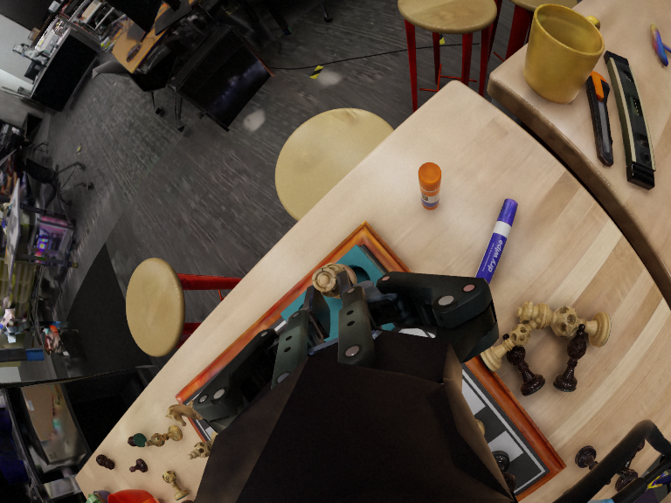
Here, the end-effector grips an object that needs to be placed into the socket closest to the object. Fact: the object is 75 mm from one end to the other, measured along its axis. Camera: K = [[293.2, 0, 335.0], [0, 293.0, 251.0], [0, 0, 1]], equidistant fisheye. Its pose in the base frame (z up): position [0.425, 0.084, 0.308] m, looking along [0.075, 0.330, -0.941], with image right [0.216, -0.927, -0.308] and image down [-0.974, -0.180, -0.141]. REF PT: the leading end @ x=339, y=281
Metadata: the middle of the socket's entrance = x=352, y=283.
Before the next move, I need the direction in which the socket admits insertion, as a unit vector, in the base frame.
[0.00, 0.00, -1.00]
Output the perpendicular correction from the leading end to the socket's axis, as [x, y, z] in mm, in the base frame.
[0.4, -9.4, 0.0]
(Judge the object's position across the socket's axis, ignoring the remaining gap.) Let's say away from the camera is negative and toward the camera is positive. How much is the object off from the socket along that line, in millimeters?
-9 mm
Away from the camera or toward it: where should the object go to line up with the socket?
Toward it
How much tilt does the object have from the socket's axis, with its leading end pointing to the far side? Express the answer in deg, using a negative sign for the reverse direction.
9
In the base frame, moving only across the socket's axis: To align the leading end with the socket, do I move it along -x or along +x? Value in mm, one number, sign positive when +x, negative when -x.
0
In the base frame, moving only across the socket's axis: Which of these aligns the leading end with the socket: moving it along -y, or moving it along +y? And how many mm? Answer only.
9 mm -y
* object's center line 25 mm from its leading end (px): x=335, y=280
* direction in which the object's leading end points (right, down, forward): [0.15, 0.12, 0.98]
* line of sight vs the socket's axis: 15°
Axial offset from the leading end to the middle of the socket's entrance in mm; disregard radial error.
Hard to tell from nearly end-on: roughly 0 to 24 mm. A look from the side would settle it.
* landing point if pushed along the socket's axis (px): x=342, y=281
